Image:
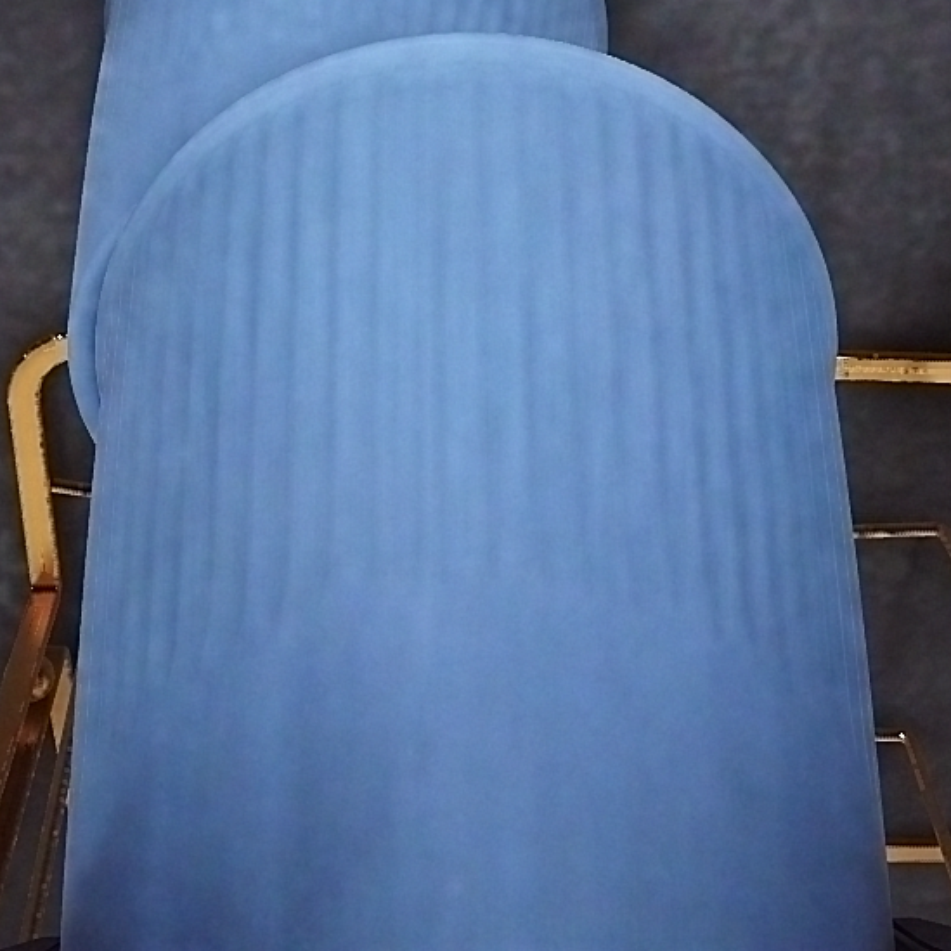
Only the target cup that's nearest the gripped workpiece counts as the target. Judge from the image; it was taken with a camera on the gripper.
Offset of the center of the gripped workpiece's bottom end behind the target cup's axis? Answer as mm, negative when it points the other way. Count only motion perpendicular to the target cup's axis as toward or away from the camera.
-5.0
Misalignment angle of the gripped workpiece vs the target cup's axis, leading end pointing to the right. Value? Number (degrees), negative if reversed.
-1
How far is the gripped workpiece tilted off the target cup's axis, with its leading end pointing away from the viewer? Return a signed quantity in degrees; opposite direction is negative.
-1
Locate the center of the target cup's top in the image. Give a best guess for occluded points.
(308, 373)
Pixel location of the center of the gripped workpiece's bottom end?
(469, 370)
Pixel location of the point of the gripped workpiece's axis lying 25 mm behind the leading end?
(472, 501)
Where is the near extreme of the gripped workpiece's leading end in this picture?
(506, 29)
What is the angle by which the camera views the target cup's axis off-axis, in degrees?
32
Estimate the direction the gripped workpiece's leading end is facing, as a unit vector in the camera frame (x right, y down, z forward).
[-0.04, -0.50, 0.86]
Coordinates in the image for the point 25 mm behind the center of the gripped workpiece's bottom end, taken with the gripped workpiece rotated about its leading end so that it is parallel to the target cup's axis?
(469, 497)
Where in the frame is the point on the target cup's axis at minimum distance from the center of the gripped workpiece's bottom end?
(304, 394)
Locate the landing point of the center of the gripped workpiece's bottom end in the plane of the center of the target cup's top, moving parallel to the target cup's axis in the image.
(469, 348)
